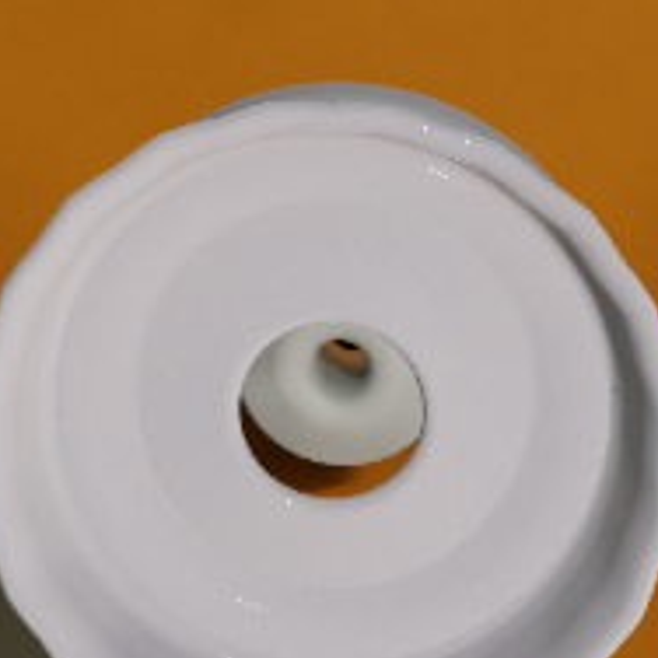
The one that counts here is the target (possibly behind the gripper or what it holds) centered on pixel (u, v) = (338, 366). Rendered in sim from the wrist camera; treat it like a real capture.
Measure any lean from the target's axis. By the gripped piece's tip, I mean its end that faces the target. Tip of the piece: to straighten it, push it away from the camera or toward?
Toward

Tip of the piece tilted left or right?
Left

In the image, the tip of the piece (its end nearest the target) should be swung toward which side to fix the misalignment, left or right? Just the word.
right

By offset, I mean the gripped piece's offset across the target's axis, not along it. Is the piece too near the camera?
Yes
